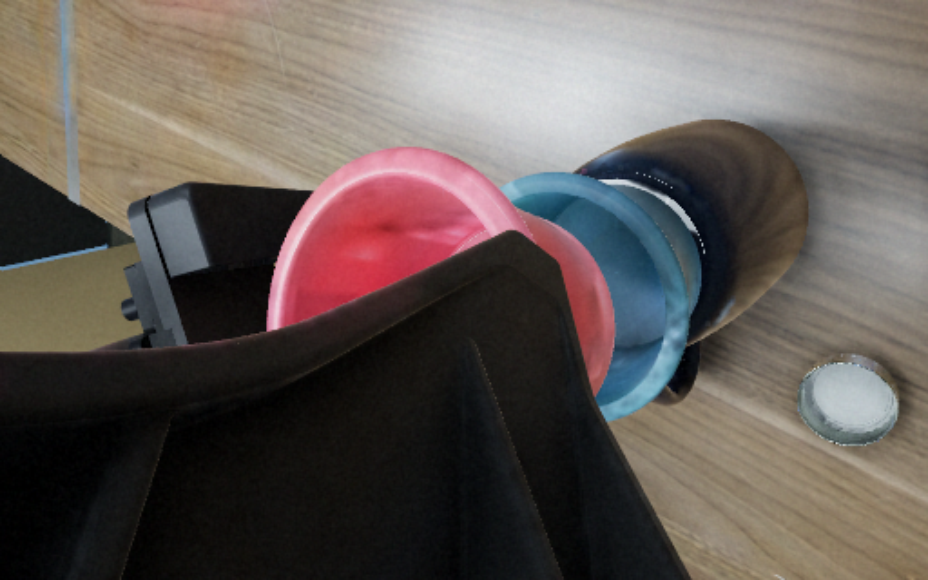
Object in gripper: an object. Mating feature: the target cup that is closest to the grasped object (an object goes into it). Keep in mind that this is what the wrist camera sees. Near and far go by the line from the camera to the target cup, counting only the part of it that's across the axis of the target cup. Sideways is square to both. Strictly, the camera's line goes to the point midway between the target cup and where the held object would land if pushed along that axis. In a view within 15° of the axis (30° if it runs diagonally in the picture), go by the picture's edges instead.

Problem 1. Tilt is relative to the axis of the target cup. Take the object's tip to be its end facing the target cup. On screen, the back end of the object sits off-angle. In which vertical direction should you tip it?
Down

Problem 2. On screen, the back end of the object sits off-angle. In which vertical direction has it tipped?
Up

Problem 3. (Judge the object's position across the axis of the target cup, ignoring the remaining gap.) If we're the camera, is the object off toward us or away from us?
toward us

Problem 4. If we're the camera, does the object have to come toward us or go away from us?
away from us

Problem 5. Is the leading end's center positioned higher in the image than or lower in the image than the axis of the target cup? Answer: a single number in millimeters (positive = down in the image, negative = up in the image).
0
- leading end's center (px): [514, 325]
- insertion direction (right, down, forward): [0.56, -0.25, 0.79]
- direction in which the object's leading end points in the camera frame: [0.59, 0.00, 0.81]
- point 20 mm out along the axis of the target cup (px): [522, 323]
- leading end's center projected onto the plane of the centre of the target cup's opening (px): [582, 287]
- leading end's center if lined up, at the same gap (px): [486, 344]
